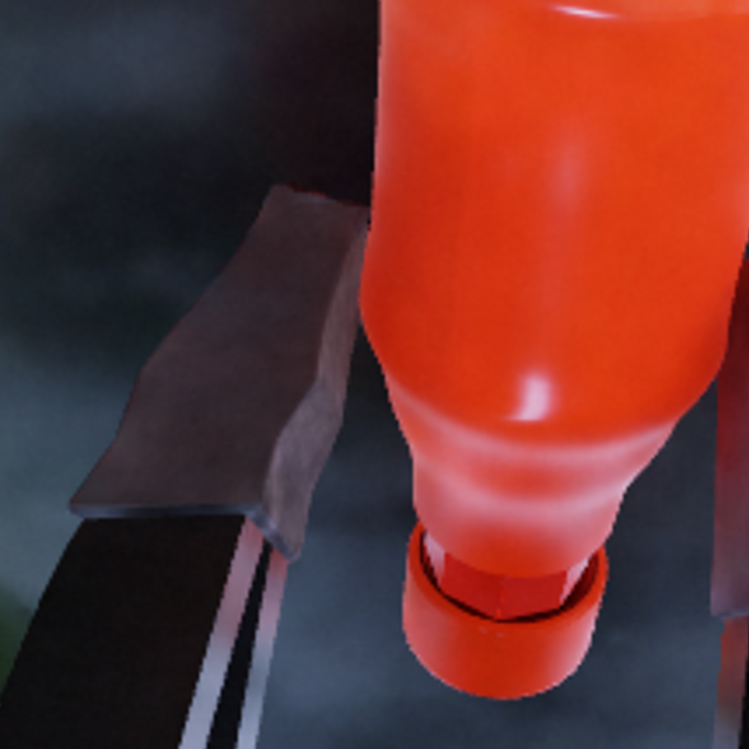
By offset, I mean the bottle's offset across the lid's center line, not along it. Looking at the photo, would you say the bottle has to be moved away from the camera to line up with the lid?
Yes
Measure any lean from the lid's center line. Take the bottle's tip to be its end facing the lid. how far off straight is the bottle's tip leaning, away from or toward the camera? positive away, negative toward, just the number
+5°
